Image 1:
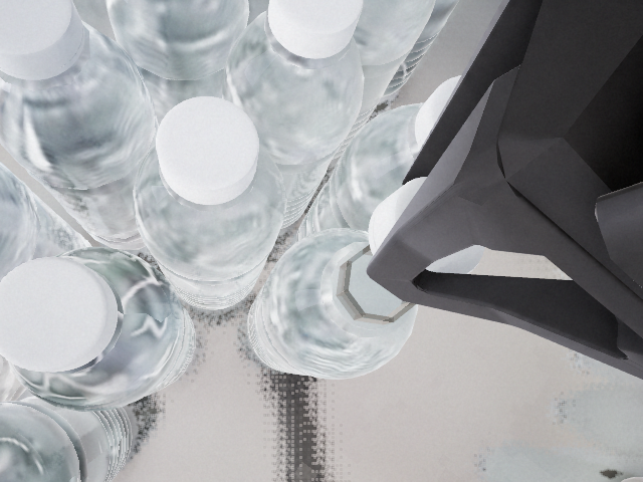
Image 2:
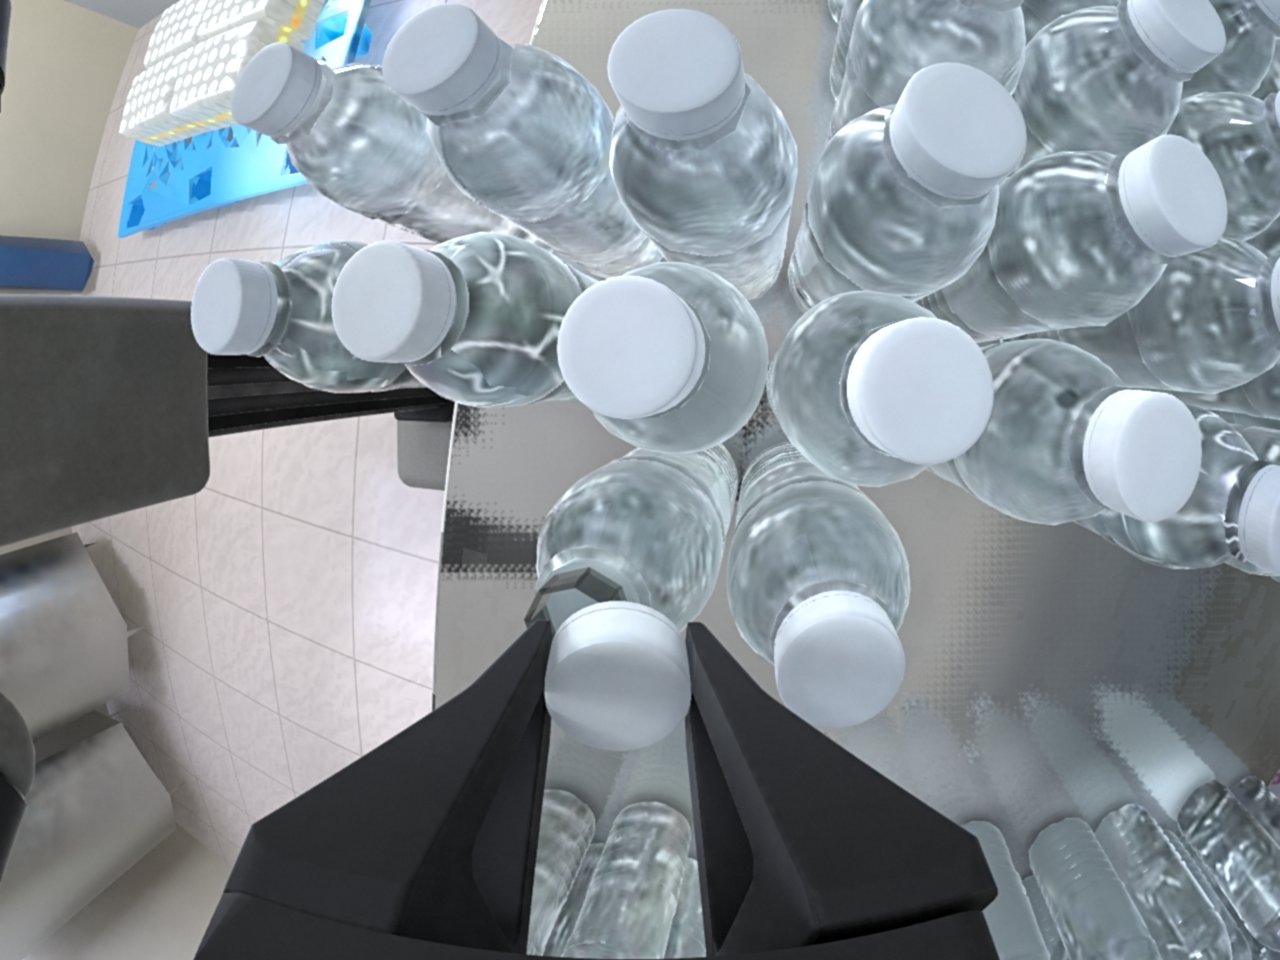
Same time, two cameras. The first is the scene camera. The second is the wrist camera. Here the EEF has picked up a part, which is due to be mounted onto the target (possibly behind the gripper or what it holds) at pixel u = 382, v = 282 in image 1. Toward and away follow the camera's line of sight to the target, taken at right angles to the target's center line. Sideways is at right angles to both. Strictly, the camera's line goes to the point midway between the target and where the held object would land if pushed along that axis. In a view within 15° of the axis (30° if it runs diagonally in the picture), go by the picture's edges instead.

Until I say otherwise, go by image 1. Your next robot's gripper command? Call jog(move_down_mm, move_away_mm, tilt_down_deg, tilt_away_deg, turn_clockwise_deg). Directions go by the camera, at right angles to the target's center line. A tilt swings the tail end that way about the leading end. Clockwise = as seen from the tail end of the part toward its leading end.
jog(5.4, -11.2, 1, -15, 0)
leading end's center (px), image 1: [413, 242]
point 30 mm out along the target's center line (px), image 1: [418, 264]
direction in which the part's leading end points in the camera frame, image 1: [-0.39, 0.32, 0.86]
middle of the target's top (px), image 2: [572, 630]
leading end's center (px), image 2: [618, 658]
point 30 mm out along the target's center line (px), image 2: [520, 697]
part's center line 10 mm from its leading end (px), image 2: [617, 687]
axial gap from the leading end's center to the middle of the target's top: 6.8 mm
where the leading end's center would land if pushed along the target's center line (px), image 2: [626, 644]
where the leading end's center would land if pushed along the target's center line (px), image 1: [405, 247]
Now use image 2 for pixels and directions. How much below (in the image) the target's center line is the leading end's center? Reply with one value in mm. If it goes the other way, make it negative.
2.2
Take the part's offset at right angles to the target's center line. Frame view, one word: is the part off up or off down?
down
